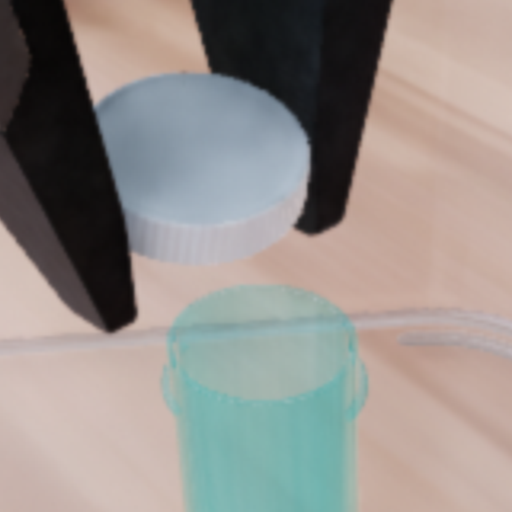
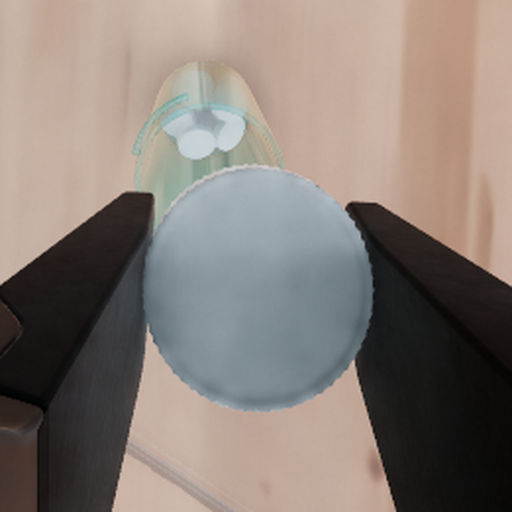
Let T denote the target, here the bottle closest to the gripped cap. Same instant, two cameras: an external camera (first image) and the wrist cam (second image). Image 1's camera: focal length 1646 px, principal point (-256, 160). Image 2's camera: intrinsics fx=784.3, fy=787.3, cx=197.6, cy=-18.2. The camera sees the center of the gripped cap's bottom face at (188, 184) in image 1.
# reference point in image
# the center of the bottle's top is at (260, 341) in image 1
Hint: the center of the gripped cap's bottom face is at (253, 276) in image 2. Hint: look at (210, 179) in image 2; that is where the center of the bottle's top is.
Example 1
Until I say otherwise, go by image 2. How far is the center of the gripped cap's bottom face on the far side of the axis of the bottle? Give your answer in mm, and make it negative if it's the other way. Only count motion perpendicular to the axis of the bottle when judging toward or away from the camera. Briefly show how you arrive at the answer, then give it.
Image 2: leading end at (253, 276), bottle at (210, 179)
Image 1: leading end at (188, 184), bottle at (260, 341)
Let g be the gap along the axis, d the offset away from image 2's camera, and s the offset to the right in image 2
s ≈ 4.0 mm
In image 2 it looks 11.6 mm out along the axis: 0.26 g + 0.96 d - 0.06 s = 11.6
In image 1 it looks 18.5 mm out along the axis: 0.75 g + 0.45 d - 0.48 s = 18.5
Solving: g = 23.7 mm, d = 5.9 mm
Answer: 5.9

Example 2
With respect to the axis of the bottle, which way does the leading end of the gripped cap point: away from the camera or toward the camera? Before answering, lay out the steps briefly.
Leading end at (253, 276)
10 mm back along its center line: (261, 293)
If it were straight, that would be at (260, 312)
The difference has a component of 17.9 px toward the camera
At about 9.3 px/mm, that's 17.9 / 9.3 = 1.9 mm
Its tail end leans asin(1.9 / 10) = 11° that way, so its leading end points away from the camera
Answer: Away

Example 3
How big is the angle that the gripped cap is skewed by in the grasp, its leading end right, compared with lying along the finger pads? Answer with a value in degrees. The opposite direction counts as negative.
0
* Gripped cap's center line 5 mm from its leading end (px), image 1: (190, 154)
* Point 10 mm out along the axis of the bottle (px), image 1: (257, 278)
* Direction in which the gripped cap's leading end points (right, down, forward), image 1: [0.13, 0.72, 0.68]
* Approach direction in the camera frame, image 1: [0.21, 0.82, 0.54]
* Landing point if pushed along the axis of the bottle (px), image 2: (241, 215)
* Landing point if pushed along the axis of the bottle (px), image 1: (200, 335)

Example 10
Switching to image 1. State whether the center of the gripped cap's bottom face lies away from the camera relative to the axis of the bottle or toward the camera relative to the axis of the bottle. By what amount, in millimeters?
Away, 1.4 mm

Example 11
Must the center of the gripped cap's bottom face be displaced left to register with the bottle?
No

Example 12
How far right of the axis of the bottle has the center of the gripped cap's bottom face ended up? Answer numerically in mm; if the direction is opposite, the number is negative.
-7.1
